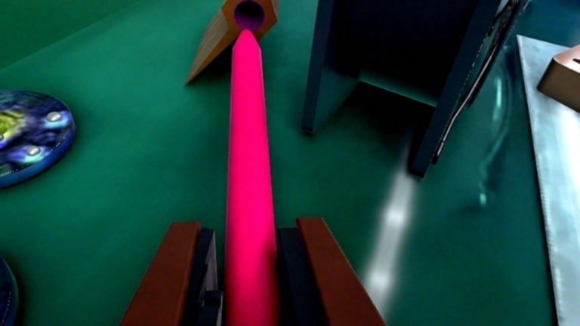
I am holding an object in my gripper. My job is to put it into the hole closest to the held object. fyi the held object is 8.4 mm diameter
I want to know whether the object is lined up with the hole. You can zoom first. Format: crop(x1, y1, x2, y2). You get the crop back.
crop(180, 0, 310, 130)
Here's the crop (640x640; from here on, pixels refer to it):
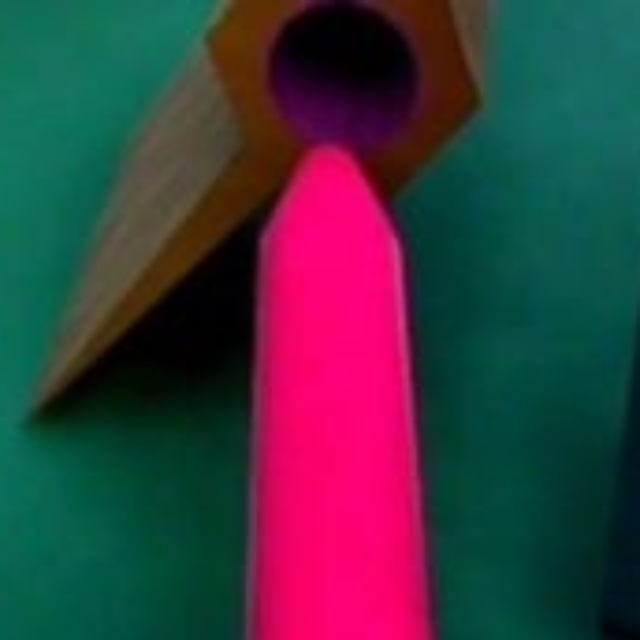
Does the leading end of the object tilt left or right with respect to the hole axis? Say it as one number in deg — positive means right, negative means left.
-5
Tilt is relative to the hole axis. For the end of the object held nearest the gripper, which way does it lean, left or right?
right
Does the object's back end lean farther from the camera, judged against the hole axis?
no
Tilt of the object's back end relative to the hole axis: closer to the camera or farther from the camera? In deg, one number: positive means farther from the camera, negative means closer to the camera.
-3
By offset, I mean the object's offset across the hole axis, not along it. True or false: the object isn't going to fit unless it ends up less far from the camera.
True
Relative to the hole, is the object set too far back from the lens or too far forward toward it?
Too far back from the lens, 5.8 mm.
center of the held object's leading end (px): (327, 175)
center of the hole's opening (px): (343, 76)
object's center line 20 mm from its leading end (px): (330, 327)
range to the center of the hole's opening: 13.5 cm
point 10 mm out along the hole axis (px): (328, 146)
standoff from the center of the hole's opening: 0.0017 m
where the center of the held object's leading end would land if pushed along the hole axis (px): (330, 163)
